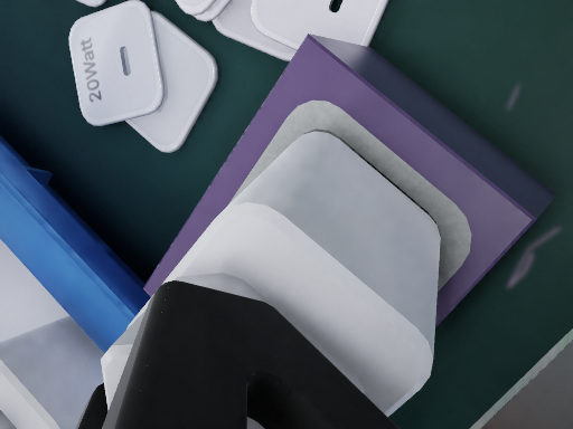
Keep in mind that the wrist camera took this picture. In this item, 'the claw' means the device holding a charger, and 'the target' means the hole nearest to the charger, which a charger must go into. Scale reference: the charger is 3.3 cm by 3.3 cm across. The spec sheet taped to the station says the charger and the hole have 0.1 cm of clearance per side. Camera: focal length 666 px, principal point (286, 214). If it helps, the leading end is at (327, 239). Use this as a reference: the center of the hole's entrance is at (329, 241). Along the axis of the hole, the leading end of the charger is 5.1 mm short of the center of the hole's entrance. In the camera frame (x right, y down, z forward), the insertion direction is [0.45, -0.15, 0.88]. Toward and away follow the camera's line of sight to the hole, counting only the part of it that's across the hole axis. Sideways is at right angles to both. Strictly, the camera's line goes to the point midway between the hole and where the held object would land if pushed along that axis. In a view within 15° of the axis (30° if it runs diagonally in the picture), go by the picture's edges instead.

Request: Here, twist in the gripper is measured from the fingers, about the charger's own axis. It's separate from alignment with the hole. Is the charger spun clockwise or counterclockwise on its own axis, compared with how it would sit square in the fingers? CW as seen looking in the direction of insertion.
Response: clockwise

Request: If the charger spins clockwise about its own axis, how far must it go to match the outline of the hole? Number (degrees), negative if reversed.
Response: -4.5

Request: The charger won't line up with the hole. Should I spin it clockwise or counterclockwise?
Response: Spin it 4.5° counterclockwise.

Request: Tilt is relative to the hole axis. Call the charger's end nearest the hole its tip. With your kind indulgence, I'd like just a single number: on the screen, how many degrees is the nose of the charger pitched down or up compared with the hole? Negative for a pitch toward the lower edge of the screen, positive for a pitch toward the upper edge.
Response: +14.4°

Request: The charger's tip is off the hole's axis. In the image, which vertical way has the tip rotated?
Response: Up

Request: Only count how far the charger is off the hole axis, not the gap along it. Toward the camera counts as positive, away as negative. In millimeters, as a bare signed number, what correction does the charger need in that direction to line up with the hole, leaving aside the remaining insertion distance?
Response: -2

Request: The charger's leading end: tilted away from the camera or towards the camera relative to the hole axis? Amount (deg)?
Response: 7.3° away

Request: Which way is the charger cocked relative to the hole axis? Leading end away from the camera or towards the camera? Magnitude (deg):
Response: 7.3° away
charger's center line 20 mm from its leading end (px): (305, 282)
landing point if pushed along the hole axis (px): (337, 234)
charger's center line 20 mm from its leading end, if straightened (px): (278, 261)
